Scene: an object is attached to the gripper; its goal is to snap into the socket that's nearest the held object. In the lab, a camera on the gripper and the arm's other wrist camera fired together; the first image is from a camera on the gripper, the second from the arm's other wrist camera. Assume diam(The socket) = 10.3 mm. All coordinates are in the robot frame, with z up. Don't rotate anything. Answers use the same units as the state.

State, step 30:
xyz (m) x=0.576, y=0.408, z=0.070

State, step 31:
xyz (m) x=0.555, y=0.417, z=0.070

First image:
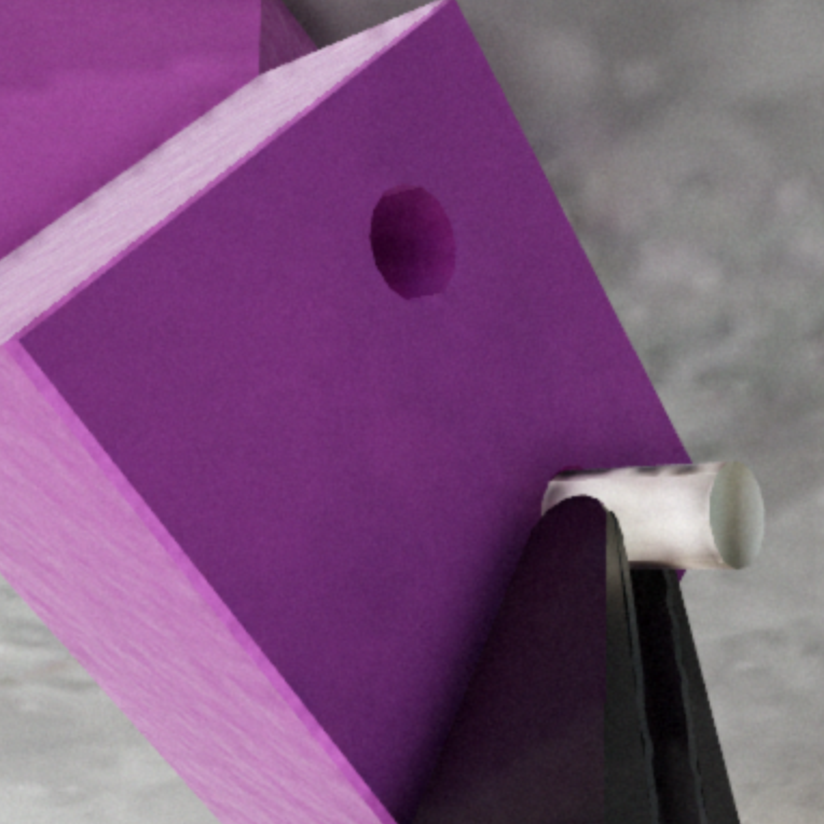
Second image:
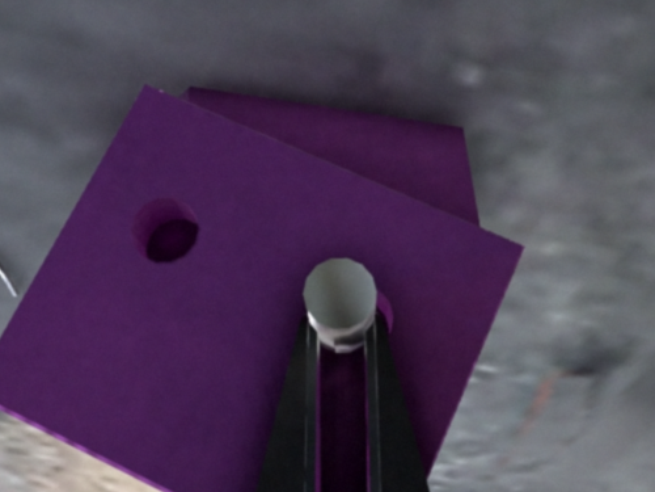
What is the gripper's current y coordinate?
0.417 m

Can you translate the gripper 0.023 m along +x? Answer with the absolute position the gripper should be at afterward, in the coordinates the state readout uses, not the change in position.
x=0.578, y=0.417, z=0.070
